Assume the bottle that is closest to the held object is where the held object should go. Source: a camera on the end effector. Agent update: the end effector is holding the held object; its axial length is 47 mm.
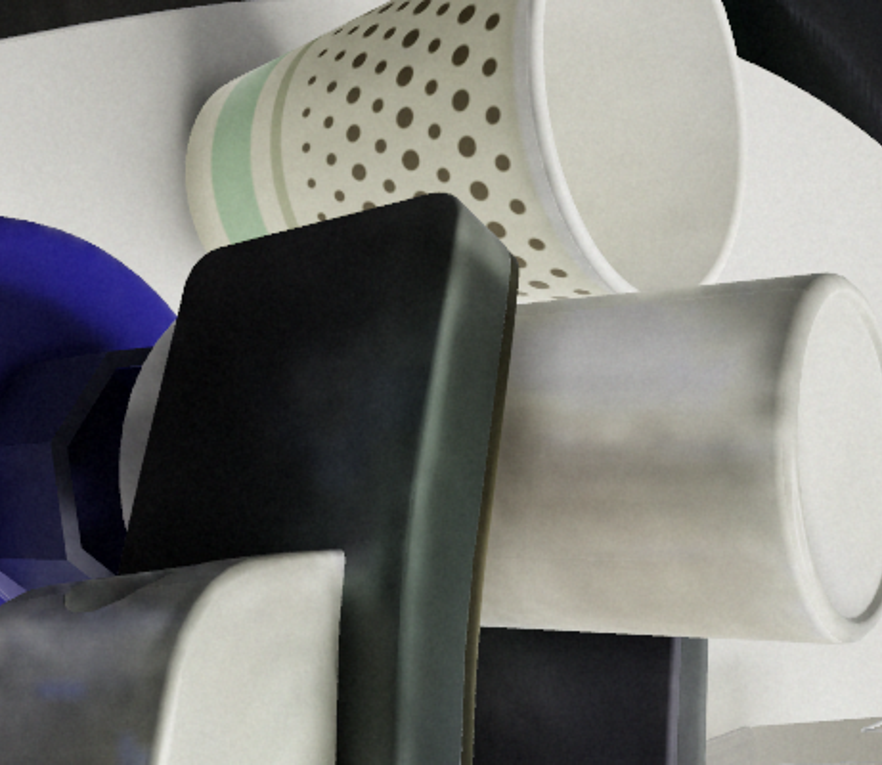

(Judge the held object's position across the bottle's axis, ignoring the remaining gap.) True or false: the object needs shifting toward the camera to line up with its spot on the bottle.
True
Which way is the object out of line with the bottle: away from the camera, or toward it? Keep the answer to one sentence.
It is out of line away from the camera.
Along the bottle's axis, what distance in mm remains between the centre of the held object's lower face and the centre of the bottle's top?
8 mm
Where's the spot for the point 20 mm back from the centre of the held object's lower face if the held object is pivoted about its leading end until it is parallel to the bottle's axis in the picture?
[455, 461]
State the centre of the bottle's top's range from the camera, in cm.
10.6 cm
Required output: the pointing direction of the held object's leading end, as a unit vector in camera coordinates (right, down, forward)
[-0.81, 0.06, 0.59]
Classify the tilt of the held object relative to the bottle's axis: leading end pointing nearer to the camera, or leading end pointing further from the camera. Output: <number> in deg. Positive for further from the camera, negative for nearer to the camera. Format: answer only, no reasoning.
-3.8
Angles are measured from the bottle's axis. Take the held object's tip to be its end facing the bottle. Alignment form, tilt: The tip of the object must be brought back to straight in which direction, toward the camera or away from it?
The tip must be brought back 3.8° away from the camera.
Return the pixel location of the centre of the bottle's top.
[170, 477]
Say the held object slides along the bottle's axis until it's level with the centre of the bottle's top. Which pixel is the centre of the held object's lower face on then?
[190, 474]
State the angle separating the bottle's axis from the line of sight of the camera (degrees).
38.7
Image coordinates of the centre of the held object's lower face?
[258, 471]
